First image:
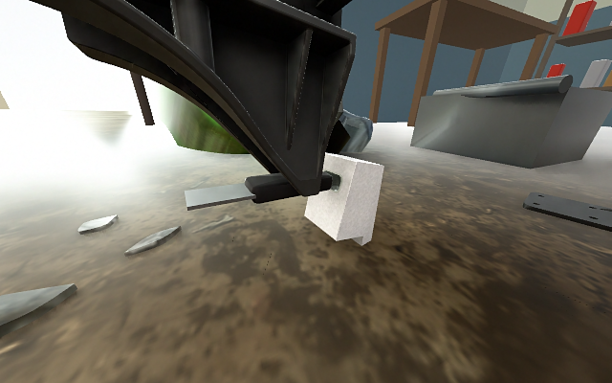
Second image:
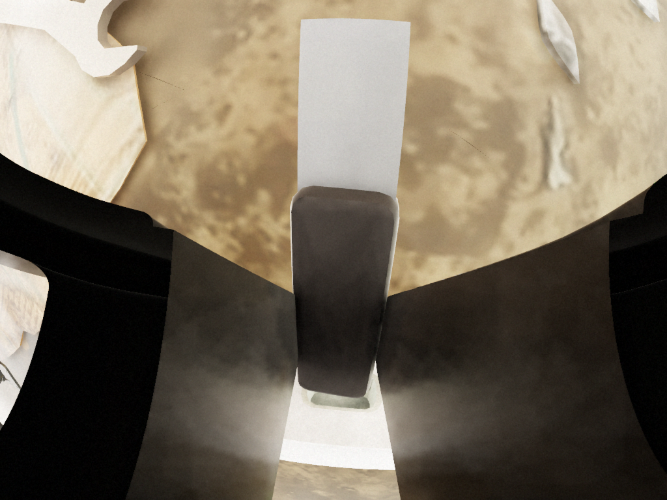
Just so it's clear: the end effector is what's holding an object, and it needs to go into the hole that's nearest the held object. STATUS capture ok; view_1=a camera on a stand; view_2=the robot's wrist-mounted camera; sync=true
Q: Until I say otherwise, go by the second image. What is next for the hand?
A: Swing the object's back end 10° to the near side, pivoting on its leading end. Roll it 5° counterclockwise, as seen from its back end. Move the object 2.5 mm right and 1.9 mm to the far side. Then slide it straight in.
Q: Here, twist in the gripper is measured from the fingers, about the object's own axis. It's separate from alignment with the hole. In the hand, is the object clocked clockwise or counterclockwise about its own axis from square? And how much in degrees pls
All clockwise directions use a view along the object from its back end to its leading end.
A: clockwise, 10°
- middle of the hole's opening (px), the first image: [330, 180]
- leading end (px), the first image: [325, 178]
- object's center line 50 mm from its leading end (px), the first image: [258, 188]
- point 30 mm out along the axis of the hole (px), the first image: [296, 178]
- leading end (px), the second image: [334, 383]
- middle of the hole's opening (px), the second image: [342, 389]
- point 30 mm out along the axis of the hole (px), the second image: [349, 334]
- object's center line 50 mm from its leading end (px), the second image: [345, 217]
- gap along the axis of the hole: 7.6 mm
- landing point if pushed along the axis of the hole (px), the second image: [333, 394]
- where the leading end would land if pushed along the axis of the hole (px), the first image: [333, 179]
